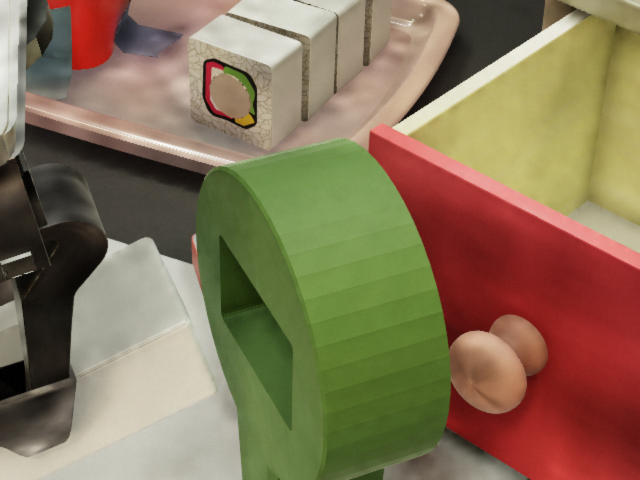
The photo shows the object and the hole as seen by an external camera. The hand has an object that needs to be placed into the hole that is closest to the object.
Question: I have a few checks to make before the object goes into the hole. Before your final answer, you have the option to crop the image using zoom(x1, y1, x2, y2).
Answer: zoom(40, 100, 420, 480)
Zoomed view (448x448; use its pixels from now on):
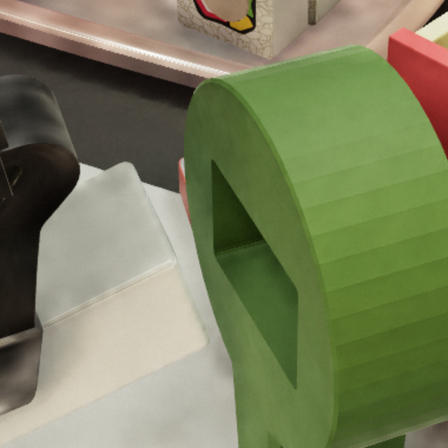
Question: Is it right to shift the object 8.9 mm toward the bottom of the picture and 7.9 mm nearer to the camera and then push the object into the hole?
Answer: No. Tilt the object's tail end 10 deg toward the top of the picture and 15 deg nearer to the camera, pivoting on its leading end. Twist it 7 deg clockwise, as seen from its tail end. Then make that move, and push it straight in.
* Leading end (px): (172, 247)
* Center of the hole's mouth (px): (253, 272)
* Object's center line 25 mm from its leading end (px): (57, 302)
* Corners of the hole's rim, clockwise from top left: (211, 155), (298, 290), (296, 393), (213, 255)
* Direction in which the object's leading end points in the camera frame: [0.90, -0.43, 0.09]
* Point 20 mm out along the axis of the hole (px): (156, 299)
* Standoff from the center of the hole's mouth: 12.3 mm
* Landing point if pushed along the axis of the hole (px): (230, 232)
